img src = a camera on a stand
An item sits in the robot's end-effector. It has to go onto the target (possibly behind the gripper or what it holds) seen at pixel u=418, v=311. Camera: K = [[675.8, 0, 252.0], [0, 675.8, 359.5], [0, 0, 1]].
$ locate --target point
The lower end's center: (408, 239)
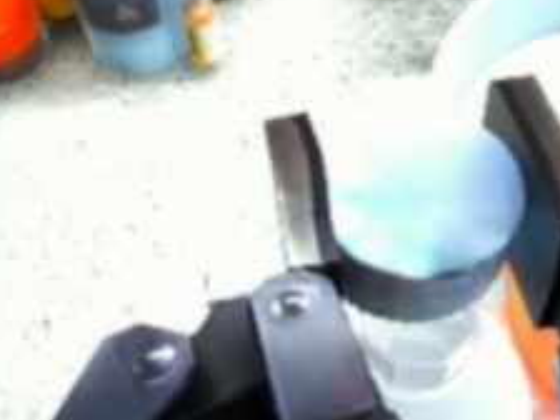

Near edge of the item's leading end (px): (391, 322)
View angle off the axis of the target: 26.8°
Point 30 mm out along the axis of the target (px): (437, 233)
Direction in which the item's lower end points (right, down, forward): [0.11, 0.39, 0.91]
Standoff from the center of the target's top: 28.4 mm
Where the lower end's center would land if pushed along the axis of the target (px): (396, 312)
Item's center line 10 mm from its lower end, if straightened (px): (413, 205)
